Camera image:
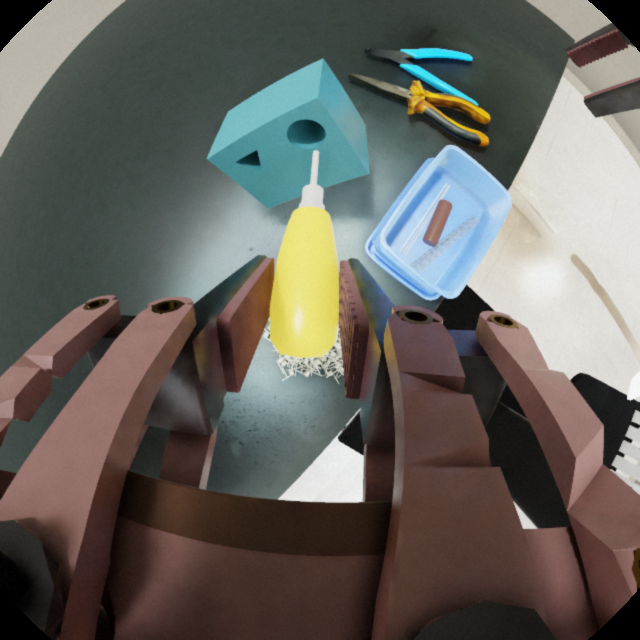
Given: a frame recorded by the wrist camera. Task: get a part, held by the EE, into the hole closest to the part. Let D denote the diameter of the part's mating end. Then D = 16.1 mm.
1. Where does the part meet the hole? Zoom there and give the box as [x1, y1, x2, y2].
[230, 110, 430, 310]
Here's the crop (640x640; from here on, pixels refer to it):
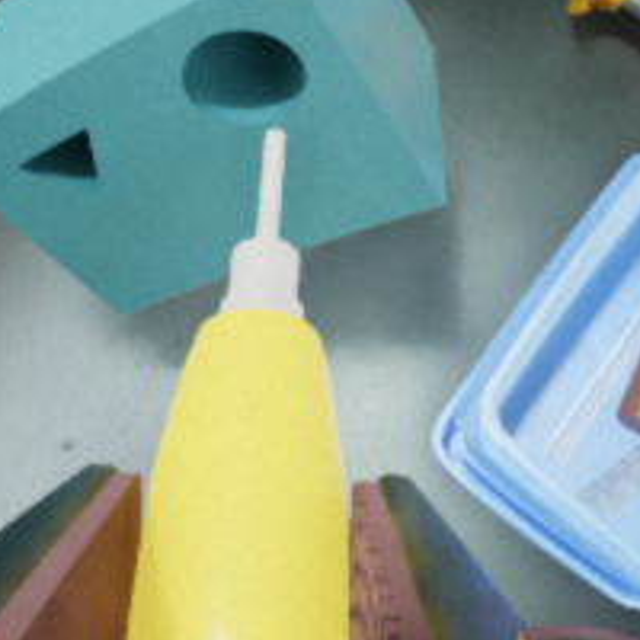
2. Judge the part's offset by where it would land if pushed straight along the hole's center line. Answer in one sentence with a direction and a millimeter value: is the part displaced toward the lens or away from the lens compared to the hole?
It is displaced 2.8 mm toward the lens.
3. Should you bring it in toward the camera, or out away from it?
Out away from it
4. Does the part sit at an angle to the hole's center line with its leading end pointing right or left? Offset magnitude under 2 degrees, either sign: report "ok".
ok
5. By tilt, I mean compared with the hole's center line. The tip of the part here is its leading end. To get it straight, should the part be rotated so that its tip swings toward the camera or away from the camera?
Away from the camera
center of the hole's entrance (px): x=243, y=79
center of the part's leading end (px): x=275, y=135
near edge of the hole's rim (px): x=249, y=30
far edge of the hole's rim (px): x=239, y=124
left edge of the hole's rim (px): x=181, y=73
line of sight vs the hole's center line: 37 degrees
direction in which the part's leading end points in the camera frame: [0.05, -0.98, 0.19]
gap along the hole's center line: 17.6 mm
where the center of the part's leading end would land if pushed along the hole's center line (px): x=282, y=70
